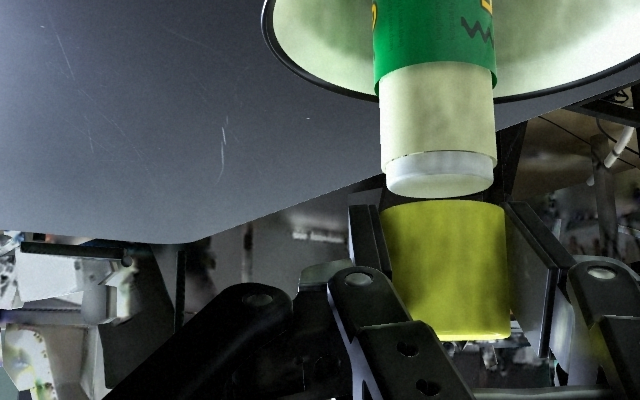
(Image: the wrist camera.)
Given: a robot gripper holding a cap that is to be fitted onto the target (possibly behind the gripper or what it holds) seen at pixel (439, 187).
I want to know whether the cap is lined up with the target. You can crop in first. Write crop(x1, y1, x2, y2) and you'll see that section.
crop(350, 110, 640, 400)
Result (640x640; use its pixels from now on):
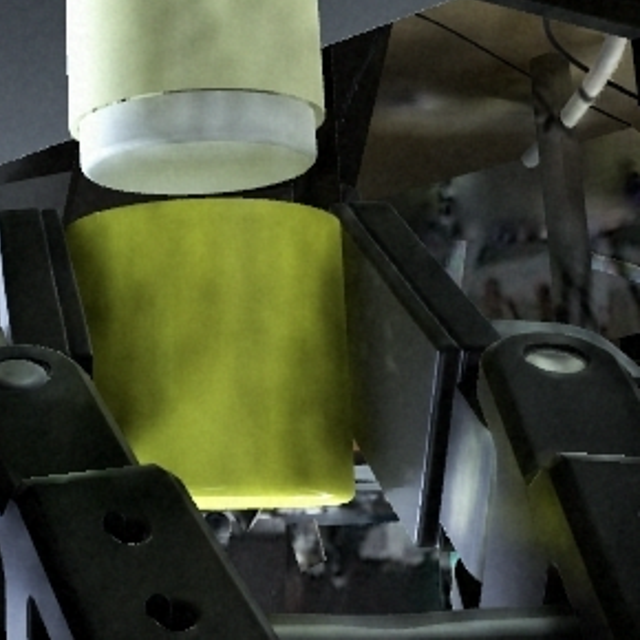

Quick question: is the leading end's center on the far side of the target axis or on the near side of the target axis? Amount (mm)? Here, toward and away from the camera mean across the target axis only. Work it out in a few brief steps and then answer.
Leading end at [199, 230], target at [197, 170]
Gap along the axis ≈ 4.9 mm
Pushed straight on, it lands at [197, 187]
Its miss has a component of 17.2 px to the far side
Scale that way ≈ 2.18 px/mm
Offset = 17.2 / 2.18 = 7.9 mm
Answer: 7.9 mm to the far side

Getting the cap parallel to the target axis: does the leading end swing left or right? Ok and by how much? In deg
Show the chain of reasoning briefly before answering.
Leading end at [199, 230]
20 mm back along its center line: [207, 411]
If it were straight, that would be at [207, 411]
The difference has a component of 0.3 px left
At about 9.42 px/mm, that's 0.3 / 9.42 = 0.0 mm
Its rear end leans asin(0.0 / 20) = 0° that way
Answer: 0°

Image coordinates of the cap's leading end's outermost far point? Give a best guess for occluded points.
[200, 257]

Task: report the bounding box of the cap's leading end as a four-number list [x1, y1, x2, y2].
[63, 197, 339, 257]
